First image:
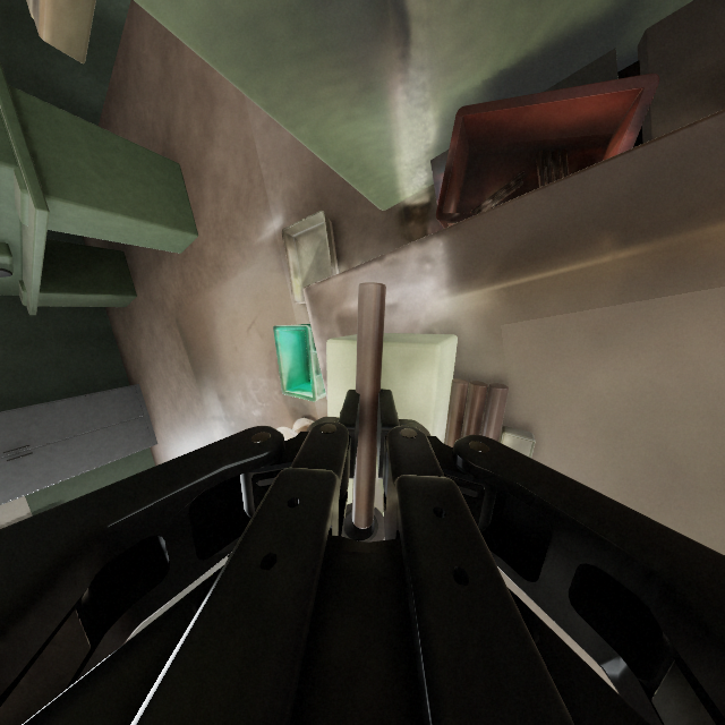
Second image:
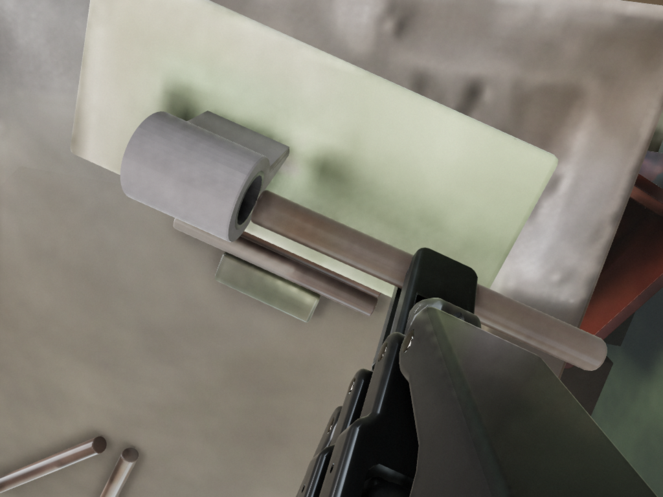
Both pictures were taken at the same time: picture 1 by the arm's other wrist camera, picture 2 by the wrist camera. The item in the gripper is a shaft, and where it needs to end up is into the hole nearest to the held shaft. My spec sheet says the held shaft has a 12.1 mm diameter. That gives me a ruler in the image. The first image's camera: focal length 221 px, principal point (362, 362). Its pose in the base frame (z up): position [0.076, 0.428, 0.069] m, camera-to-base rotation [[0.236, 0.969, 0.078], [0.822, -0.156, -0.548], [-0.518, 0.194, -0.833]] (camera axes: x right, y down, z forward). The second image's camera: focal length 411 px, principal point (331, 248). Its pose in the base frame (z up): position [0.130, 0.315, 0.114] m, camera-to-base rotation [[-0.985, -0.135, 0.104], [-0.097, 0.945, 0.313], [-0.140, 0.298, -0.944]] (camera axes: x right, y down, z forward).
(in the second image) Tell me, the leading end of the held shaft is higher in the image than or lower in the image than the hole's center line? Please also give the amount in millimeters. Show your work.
Leading end at (257, 205), hole at (250, 200)
Gap along the axis ≈ 2.5 mm
Pushed straight in, it lands at (250, 202)
Its miss has a component of 1.3 px down in the image
Scale that way ≈ 3.01 px/mm
Offset = 1.3 / 3.01 = 0.4 mm
=> lower, 0.4 mm
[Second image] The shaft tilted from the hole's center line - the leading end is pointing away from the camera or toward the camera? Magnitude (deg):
toward, 1°
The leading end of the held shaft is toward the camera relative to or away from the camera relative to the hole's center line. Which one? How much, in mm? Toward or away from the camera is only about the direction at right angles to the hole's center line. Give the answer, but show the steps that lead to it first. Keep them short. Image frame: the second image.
The second image: leading end at (257, 205), hole at (250, 200)
The first image: leading end at (362, 519), hole at (359, 524)
Let g be the gap along the axis, d the offset away from the second image's camera, and s the offset downward in the second image
s ≈ 0.4 mm
In the second image it looks 2.9 mm out along the axis: 0.97 g + 0.23 d = 2.9
In the first image it looks 1.9 mm across the axis (right is positive): 0.76 d + 0.66 s = 1.9
Solving: g = 2.5 mm, d = 2.2 mm
=> away, 2.2 mm
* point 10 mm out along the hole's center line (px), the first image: (359, 510)
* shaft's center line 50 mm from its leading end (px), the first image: (366, 438)
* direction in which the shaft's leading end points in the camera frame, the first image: [-0.03, 0.98, 0.22]
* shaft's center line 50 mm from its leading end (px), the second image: (393, 265)
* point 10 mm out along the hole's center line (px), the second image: (277, 212)
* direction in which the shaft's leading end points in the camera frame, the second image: [-0.91, -0.41, -0.02]
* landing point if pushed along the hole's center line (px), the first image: (362, 522)
